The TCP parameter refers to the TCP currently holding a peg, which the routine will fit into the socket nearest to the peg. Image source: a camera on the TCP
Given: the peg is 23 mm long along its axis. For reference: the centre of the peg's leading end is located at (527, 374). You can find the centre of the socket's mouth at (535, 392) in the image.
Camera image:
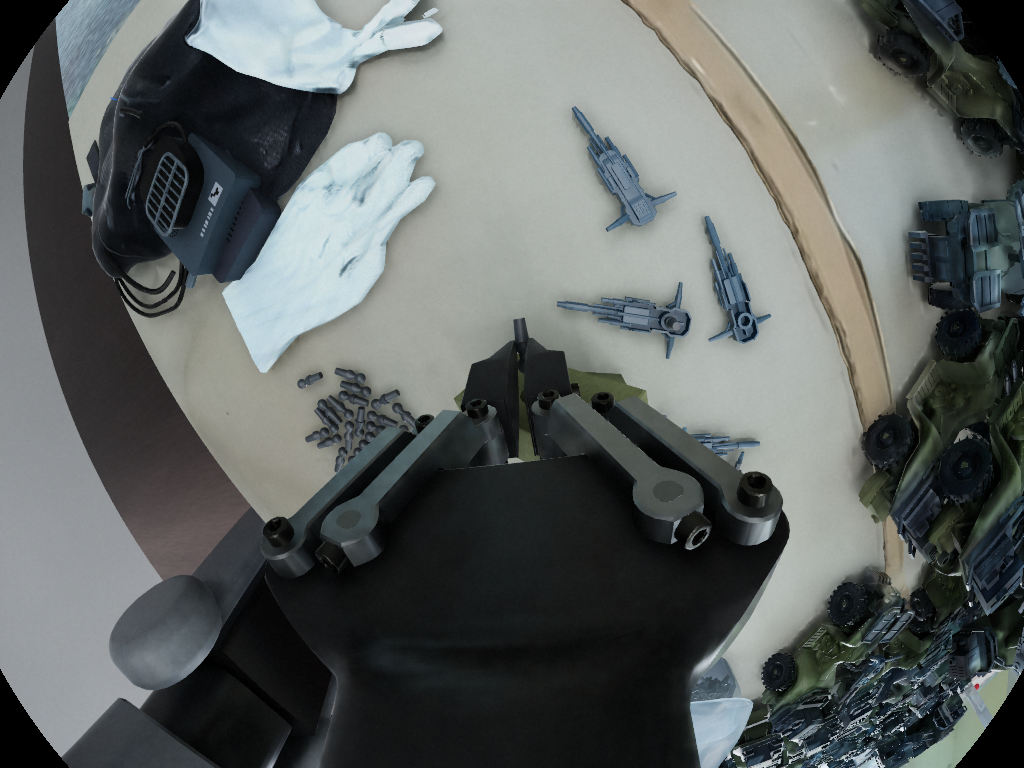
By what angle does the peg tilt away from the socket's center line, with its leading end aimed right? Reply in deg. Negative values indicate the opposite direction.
-12
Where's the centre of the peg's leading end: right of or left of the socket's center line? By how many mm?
Left, 0.4 mm
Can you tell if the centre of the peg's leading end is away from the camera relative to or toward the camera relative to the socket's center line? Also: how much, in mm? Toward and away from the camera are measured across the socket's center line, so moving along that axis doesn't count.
Away, 4.1 mm
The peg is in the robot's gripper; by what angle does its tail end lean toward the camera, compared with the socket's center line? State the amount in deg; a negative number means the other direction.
-22
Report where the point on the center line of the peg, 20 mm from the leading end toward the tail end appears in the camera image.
(519, 325)
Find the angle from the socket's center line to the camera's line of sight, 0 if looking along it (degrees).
53°
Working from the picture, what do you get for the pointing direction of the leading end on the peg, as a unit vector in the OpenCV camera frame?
[0.15, 0.96, 0.22]
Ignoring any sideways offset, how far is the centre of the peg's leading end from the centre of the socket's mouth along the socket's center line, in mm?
7.5 mm
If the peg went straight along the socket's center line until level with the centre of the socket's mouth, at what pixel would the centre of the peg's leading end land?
(532, 387)
